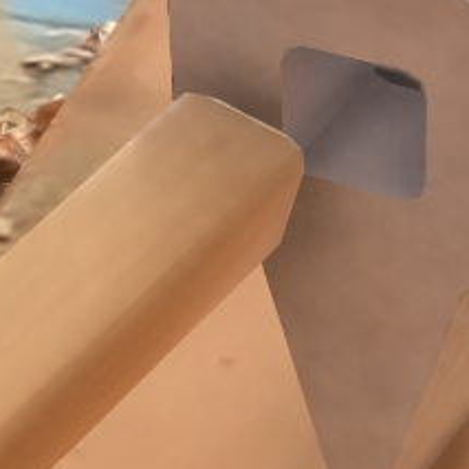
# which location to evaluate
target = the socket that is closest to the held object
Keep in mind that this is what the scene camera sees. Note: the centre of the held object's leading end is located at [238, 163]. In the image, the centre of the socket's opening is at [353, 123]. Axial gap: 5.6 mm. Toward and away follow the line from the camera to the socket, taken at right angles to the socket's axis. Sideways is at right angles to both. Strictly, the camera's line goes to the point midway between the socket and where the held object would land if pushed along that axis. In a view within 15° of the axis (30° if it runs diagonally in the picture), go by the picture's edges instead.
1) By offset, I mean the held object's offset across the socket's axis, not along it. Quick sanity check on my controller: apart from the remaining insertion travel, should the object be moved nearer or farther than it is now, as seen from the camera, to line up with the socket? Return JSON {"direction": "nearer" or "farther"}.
{"direction": "nearer"}
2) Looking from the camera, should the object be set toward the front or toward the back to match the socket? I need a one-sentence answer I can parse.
It should be set toward the front.
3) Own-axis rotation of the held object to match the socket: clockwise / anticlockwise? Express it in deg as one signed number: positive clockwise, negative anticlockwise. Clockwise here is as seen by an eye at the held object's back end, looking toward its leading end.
-15.8
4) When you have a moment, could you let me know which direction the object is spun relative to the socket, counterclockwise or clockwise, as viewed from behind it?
Clockwise
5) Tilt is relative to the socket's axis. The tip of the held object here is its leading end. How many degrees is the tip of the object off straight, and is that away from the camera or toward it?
4.7°, away from the camera
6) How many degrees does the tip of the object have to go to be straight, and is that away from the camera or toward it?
4.7°, toward the camera
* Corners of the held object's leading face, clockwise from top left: [195, 81], [314, 144], [280, 243], [165, 181]
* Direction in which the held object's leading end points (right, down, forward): [0.49, -0.48, 0.73]
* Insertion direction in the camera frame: [0.51, -0.54, 0.67]
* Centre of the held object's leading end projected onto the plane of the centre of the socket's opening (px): [258, 142]
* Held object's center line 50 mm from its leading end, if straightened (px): [35, 370]
